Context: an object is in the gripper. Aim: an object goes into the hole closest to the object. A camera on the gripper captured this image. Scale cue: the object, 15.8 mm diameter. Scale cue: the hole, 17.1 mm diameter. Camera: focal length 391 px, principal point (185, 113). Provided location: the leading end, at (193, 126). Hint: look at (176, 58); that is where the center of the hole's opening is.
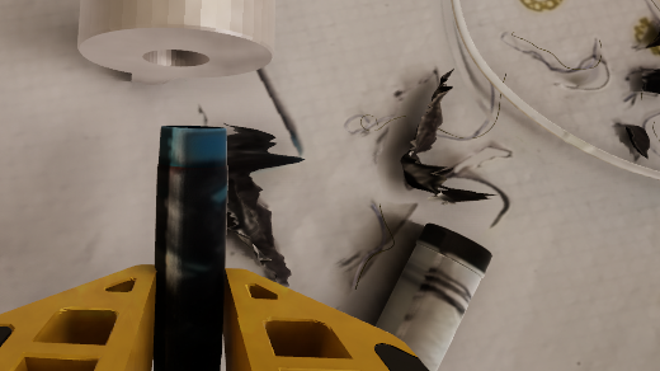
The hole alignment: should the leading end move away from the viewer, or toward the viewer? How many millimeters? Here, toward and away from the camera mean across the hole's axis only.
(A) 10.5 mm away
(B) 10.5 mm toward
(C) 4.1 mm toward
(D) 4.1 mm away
A

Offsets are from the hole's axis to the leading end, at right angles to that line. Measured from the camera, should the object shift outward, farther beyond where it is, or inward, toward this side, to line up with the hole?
Outward

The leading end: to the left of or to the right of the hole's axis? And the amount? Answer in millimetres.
Right, 4.8 mm

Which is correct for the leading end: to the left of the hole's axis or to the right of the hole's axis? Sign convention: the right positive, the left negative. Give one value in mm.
4.8

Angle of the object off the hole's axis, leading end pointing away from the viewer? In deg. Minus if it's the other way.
-7

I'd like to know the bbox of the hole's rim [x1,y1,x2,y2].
[142, 49, 209, 66]

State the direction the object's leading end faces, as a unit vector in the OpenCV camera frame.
[0.03, -1.00, -0.01]

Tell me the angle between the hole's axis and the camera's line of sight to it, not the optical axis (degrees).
76°

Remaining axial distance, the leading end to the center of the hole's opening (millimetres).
18.0 mm

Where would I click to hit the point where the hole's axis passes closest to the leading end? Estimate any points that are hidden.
(173, 129)

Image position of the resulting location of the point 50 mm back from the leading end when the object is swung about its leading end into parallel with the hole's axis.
(185, 365)

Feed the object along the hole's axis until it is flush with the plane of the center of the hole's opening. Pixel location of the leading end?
(196, 48)
